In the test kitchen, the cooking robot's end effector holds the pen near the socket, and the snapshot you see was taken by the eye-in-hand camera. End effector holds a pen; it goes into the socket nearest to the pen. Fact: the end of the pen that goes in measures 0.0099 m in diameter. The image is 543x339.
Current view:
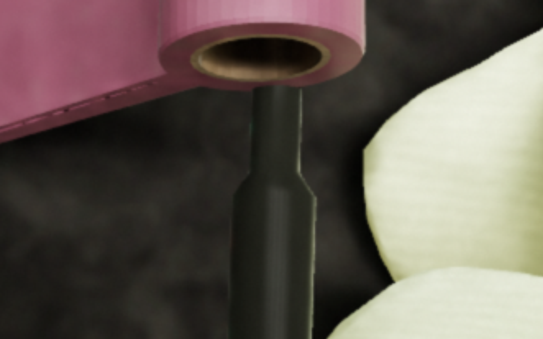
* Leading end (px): (276,89)
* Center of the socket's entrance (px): (259,58)
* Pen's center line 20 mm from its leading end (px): (271,255)
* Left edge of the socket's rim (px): (198,61)
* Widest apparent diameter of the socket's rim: 125 px
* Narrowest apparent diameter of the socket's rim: 42 px
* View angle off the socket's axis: 70°
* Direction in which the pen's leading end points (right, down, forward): [0.03, -1.00, 0.00]
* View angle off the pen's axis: 79°
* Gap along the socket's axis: 4.6 mm
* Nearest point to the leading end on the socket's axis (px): (259,94)
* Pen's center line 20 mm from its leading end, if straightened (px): (275,251)
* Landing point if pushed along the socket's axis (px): (276,53)
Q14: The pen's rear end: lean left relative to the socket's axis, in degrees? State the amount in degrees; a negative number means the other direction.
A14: 1
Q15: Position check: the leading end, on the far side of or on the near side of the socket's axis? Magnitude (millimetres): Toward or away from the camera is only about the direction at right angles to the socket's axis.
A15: 1.7 mm to the near side
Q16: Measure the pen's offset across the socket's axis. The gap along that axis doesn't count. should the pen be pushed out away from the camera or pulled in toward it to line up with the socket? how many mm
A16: pushed out away from the camera, 1.7 mm
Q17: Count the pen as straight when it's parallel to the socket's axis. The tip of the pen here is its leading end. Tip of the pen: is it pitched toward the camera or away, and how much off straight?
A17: Toward, 8°
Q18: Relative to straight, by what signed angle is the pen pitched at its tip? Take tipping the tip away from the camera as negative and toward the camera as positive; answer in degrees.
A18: +8°
